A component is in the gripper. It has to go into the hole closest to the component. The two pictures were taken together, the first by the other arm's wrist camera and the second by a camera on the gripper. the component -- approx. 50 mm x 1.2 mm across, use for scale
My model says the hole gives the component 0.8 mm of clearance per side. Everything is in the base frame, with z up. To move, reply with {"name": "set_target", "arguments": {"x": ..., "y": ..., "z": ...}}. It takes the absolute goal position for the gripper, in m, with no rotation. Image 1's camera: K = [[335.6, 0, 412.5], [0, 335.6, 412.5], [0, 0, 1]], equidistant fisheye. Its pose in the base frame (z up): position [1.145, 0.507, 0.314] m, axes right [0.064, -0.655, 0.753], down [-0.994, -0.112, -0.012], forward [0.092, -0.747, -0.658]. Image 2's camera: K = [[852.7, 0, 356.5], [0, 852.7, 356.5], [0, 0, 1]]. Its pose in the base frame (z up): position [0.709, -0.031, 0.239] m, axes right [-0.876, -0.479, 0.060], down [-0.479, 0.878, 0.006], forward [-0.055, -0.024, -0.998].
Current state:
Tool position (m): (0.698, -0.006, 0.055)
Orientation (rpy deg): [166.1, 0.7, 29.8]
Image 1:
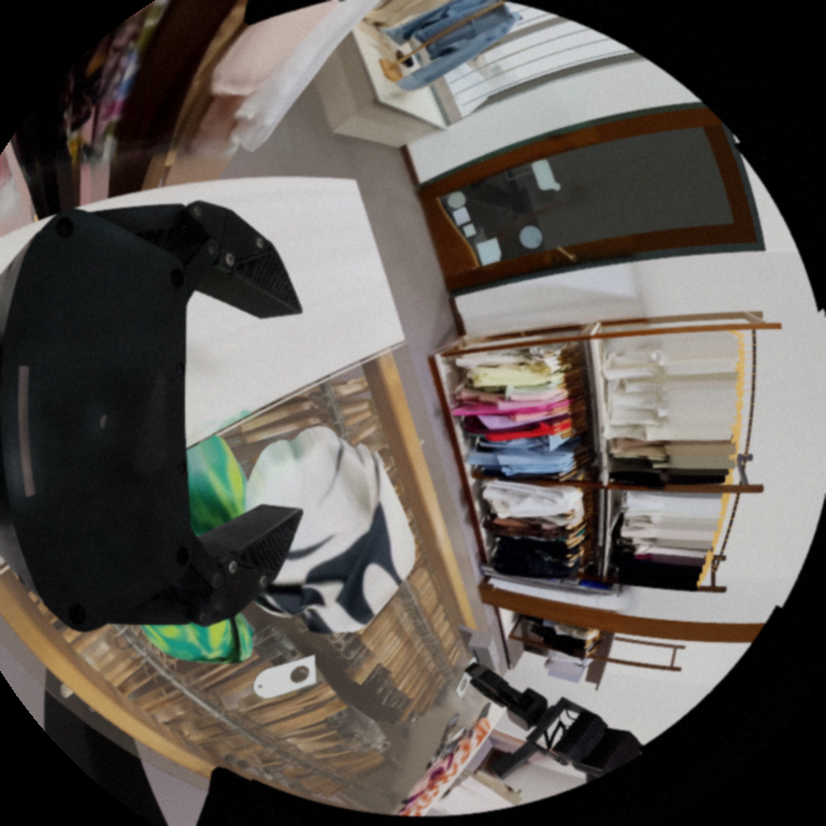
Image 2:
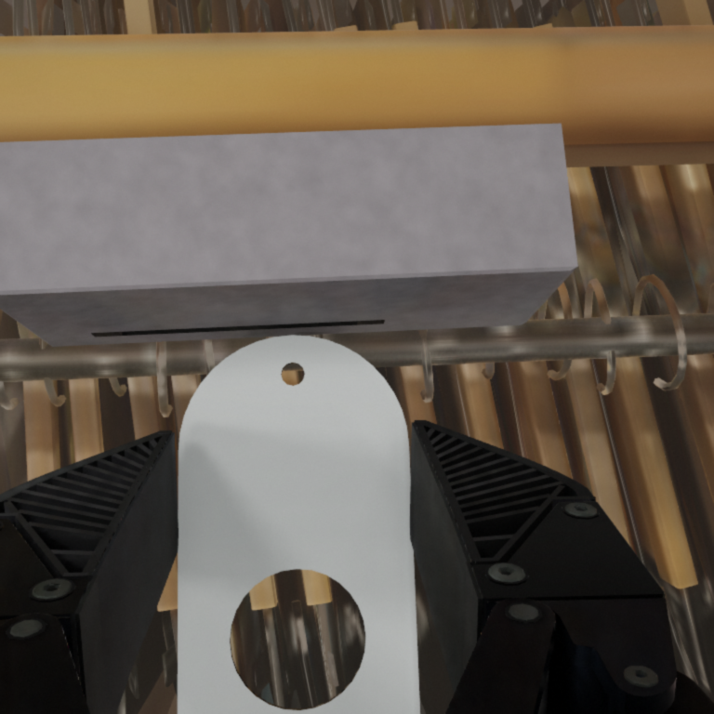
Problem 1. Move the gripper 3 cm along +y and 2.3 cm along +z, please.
{"name": "set_target", "arguments": {"x": 0.698, "y": 0.024, "z": 0.078}}

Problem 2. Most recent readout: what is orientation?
[166.1, 0.7, 29.8]
